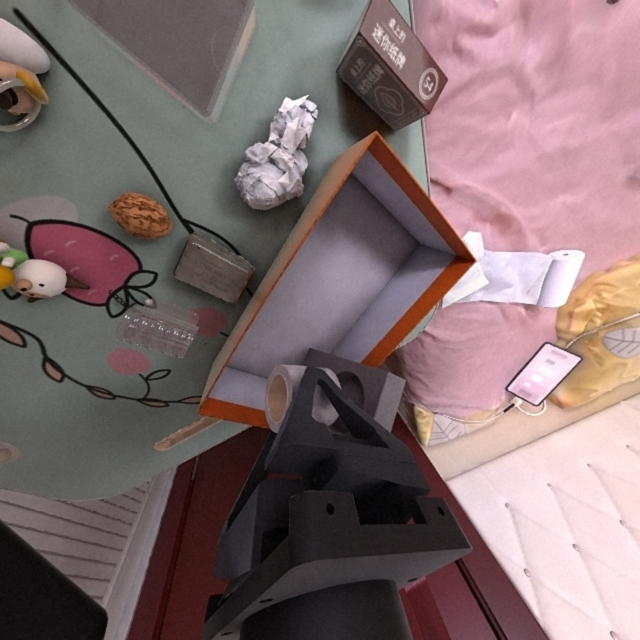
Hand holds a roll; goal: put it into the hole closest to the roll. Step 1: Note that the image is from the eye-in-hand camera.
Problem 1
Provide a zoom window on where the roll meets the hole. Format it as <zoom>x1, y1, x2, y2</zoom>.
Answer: <zoom>270, 340, 410, 480</zoom>
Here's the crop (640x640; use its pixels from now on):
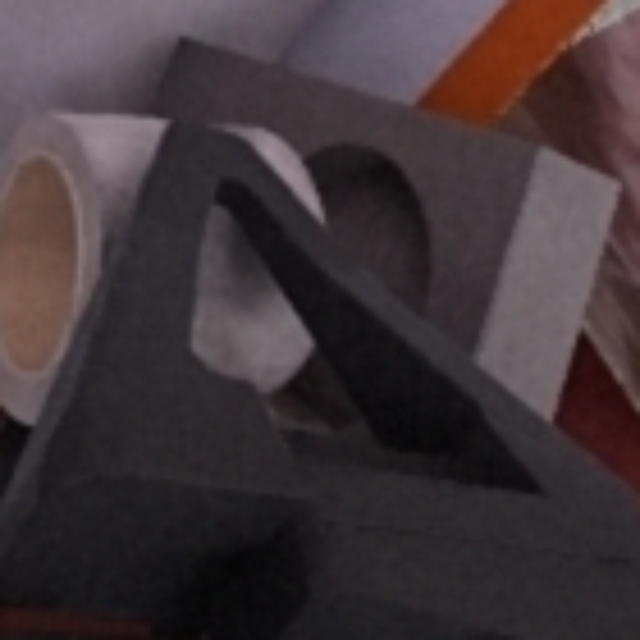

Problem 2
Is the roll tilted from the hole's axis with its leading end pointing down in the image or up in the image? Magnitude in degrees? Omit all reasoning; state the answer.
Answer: Up, 14°

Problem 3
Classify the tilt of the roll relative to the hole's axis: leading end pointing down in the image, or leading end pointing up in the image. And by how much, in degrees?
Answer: Up, 14°

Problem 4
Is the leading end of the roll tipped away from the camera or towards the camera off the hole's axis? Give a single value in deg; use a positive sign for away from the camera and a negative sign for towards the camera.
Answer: 2

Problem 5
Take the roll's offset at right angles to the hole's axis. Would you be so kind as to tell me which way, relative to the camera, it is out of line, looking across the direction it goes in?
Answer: Away from the camera

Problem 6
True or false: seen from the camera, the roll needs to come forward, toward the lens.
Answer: True
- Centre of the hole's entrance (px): (325, 277)
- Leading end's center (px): (247, 254)
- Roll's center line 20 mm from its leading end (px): (154, 257)
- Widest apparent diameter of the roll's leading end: 267 px
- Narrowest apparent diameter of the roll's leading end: 153 px
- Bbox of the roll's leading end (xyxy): [178, 127, 331, 393]
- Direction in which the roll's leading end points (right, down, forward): [0.80, 0.19, 0.56]
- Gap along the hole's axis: 16.8 mm
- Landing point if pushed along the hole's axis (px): (314, 275)
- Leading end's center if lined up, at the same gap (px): (258, 256)
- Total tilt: 14°
